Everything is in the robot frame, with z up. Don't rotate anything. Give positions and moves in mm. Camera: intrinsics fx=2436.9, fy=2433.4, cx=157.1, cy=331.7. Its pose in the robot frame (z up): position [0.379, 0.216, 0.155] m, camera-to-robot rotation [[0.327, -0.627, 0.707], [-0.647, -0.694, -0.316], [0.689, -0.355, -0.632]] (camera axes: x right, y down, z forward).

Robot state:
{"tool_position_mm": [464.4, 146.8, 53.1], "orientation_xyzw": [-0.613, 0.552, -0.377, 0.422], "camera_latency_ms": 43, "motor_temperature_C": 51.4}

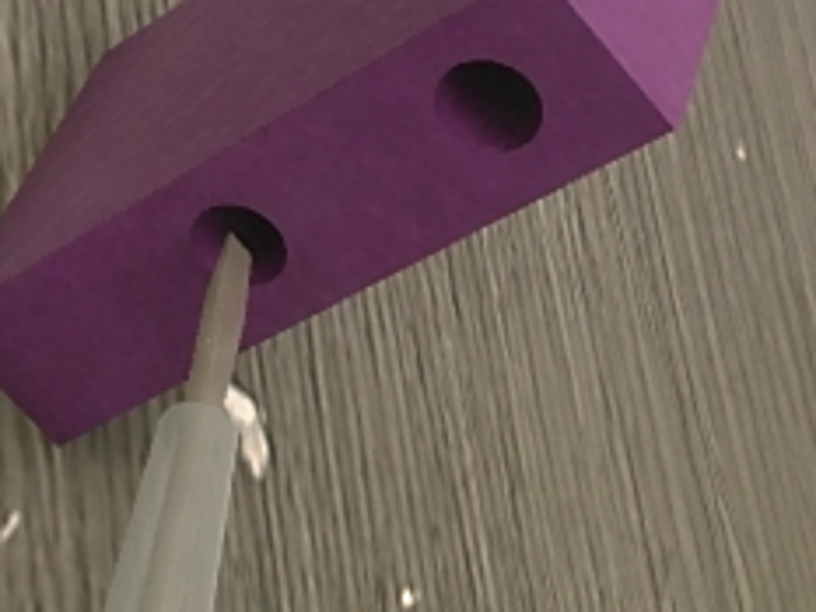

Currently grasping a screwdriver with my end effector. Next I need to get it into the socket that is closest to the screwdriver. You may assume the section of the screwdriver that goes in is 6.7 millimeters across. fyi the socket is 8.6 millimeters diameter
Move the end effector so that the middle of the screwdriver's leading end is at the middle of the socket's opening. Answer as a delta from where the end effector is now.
[2.1, -0.9, -1.8]

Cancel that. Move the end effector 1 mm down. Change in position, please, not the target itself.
[0.0, 0.0, -1.0]

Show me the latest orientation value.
[-0.613, 0.552, -0.377, 0.422]
